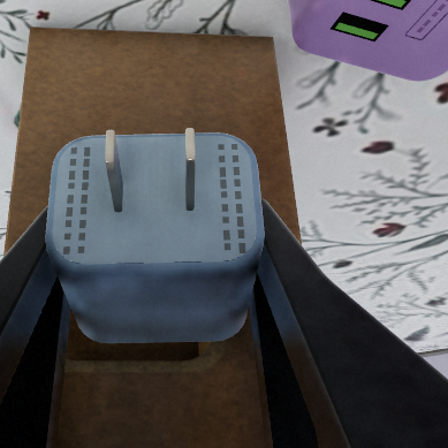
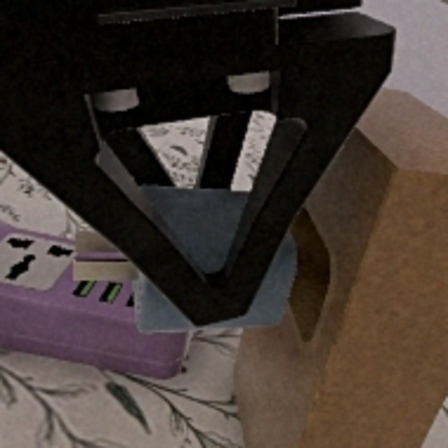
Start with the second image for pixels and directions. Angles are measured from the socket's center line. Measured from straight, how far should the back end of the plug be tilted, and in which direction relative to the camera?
5°, away from the camera
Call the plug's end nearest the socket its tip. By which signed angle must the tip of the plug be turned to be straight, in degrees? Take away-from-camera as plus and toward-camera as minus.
-5°
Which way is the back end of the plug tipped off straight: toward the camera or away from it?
The back end is tipped toward the camera.
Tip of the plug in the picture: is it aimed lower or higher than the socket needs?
higher
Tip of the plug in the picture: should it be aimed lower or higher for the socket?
lower
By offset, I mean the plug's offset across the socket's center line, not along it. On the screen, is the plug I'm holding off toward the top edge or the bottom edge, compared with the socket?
top
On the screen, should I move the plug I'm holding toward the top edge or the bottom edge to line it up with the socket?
bottom
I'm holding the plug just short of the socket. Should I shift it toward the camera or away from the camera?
I should shift it toward the camera.
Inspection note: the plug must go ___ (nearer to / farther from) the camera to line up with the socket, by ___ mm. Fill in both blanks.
Nearer to, 6.3 mm
